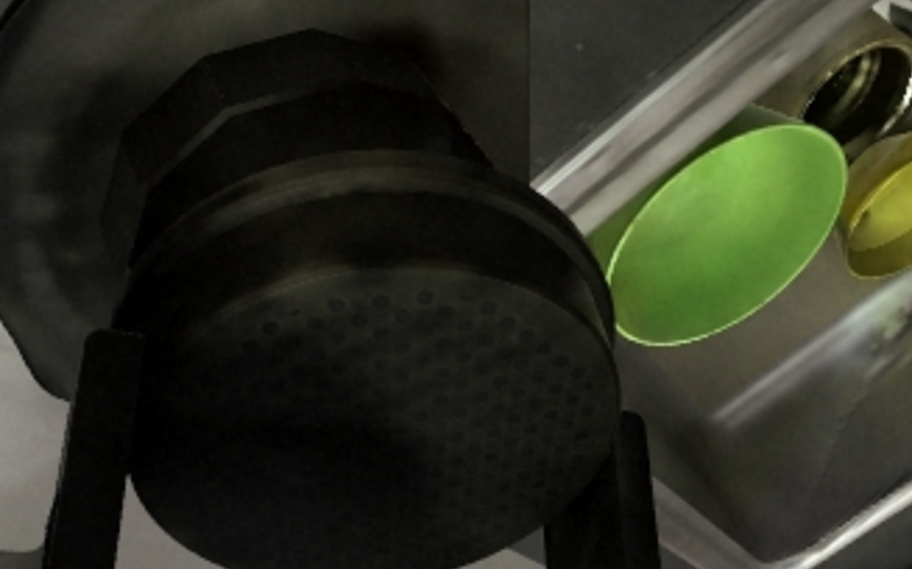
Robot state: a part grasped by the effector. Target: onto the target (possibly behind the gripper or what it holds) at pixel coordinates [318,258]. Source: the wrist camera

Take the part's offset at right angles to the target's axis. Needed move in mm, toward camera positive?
3.8 mm
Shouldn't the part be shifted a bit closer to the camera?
Yes
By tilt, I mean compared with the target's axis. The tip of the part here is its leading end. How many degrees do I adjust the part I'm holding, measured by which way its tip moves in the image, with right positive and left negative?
-11°
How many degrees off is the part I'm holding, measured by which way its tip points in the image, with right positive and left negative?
11°
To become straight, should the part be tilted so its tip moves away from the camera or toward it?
It should be tilted so its tip moves toward the camera.
